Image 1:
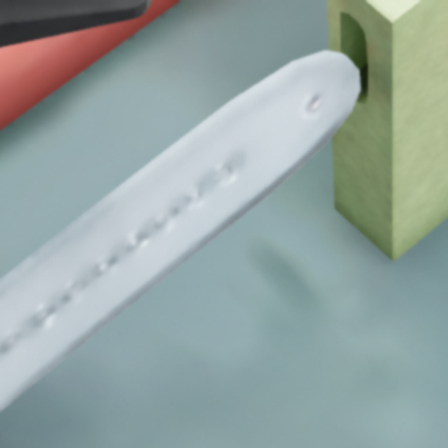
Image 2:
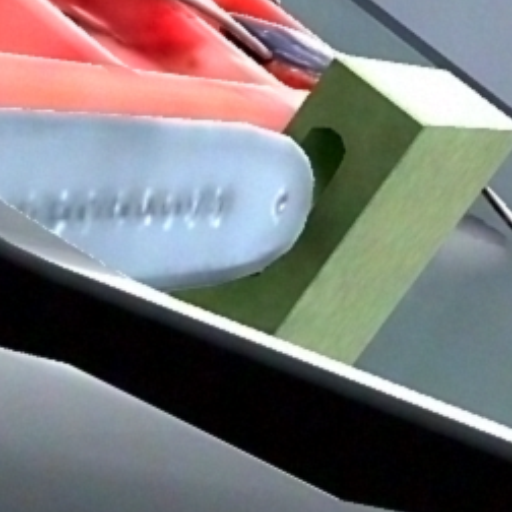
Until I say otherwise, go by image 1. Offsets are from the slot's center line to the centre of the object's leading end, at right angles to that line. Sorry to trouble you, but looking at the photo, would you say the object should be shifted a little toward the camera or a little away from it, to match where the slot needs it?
away

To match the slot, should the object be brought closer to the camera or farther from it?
Farther

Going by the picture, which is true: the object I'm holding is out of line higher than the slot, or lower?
lower

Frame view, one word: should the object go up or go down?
up
